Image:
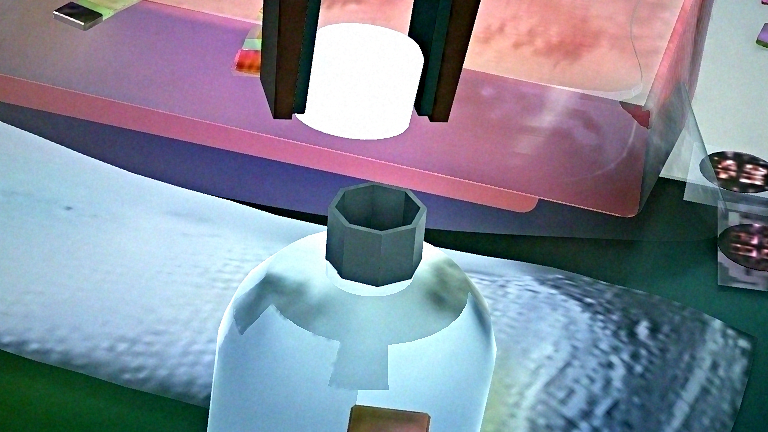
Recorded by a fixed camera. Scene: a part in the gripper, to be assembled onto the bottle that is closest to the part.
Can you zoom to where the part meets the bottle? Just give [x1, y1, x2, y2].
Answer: [130, 10, 460, 340]
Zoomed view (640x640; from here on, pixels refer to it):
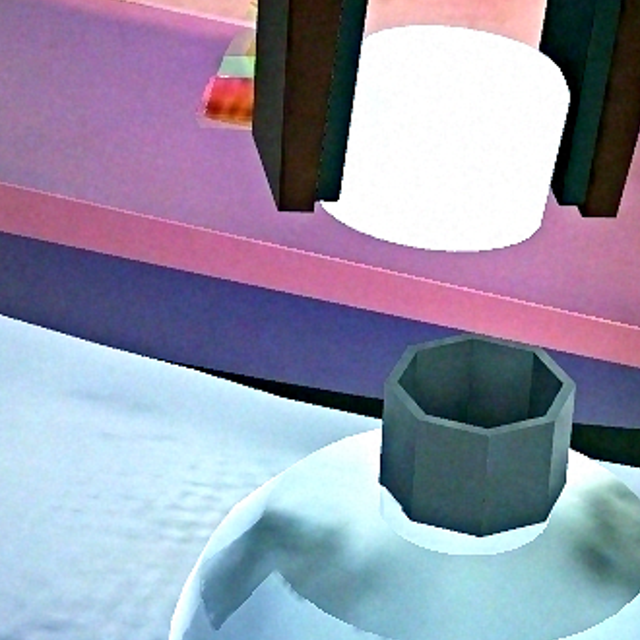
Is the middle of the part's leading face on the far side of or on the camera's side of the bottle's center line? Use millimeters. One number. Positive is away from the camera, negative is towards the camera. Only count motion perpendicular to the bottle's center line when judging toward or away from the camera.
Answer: 10.8
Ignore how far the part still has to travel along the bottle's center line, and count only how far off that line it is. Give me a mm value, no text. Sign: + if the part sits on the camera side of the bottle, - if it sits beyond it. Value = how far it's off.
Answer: -10.8
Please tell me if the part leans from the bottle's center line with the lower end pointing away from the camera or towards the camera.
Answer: towards
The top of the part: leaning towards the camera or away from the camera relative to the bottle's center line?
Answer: away
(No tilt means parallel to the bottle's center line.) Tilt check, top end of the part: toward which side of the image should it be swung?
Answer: Left
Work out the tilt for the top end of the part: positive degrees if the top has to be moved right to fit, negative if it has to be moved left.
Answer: -4°
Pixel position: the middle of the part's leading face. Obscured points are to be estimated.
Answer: (429, 202)
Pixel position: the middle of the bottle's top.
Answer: (479, 383)
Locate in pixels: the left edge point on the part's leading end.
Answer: (316, 187)
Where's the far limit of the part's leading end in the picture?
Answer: (433, 159)
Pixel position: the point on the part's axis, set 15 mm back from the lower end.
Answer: (445, 89)
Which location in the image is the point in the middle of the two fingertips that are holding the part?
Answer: (435, 158)
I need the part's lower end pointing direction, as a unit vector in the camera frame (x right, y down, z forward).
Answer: [-0.14, 0.89, 0.44]
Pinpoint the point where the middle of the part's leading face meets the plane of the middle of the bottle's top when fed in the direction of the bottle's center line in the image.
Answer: (420, 332)
